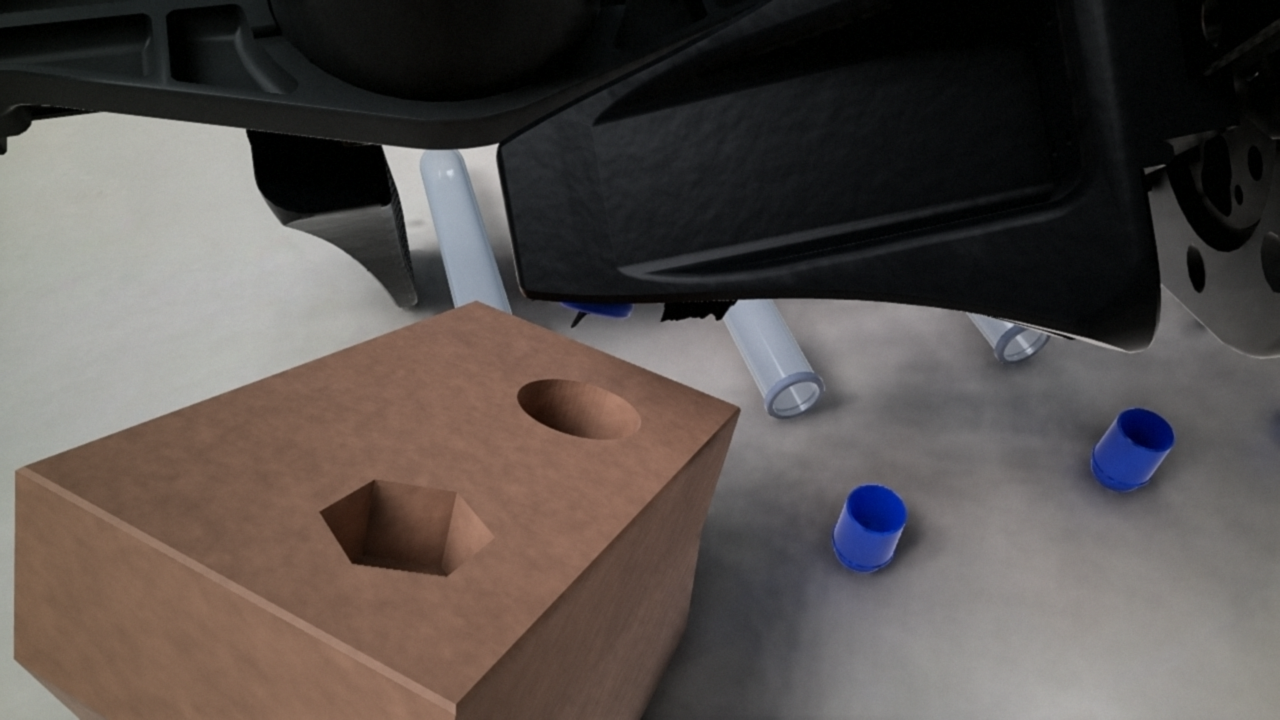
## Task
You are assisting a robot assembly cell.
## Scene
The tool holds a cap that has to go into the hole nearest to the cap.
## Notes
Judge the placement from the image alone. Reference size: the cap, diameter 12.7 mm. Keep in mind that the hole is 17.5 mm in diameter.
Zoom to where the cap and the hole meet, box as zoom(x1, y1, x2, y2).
zoom(460, 240, 720, 500)
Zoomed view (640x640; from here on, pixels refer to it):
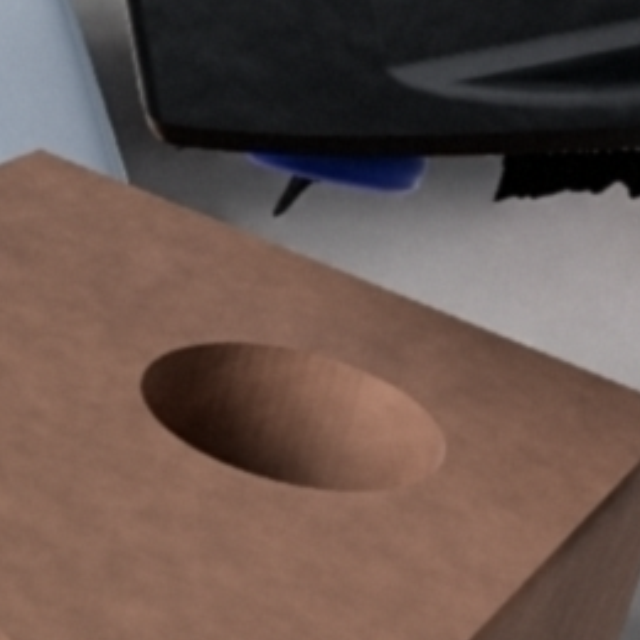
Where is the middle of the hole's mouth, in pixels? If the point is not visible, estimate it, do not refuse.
(294, 413)
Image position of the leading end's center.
(328, 176)
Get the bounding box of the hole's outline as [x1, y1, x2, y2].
[140, 342, 444, 491]
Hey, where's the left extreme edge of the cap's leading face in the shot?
(235, 156)
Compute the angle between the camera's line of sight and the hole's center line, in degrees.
65°
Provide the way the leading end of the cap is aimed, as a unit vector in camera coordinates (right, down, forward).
[-0.21, 0.97, 0.12]
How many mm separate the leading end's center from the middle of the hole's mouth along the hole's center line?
11.7 mm
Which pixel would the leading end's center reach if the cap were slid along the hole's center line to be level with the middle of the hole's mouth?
(282, 358)
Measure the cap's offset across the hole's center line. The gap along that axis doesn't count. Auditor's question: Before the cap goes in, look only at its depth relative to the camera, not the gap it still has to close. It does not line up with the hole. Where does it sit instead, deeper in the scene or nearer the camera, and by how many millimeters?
Deeper in the scene, 7.0 mm
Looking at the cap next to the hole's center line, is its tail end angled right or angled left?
left
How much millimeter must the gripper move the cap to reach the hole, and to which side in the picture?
1.4 mm to the right
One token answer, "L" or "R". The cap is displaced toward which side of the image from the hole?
L
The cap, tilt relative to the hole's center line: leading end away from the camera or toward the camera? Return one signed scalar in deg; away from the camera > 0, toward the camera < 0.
-14
